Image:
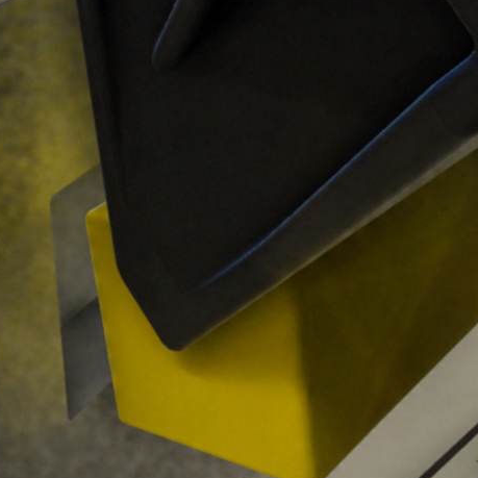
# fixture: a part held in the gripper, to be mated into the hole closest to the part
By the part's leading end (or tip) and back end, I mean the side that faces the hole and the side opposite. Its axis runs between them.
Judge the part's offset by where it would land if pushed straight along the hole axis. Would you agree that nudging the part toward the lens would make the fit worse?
No
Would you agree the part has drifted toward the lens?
No
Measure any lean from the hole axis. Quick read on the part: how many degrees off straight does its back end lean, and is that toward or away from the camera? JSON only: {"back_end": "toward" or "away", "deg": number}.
{"back_end": "toward", "deg": 12}
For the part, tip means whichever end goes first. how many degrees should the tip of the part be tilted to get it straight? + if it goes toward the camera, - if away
+12°
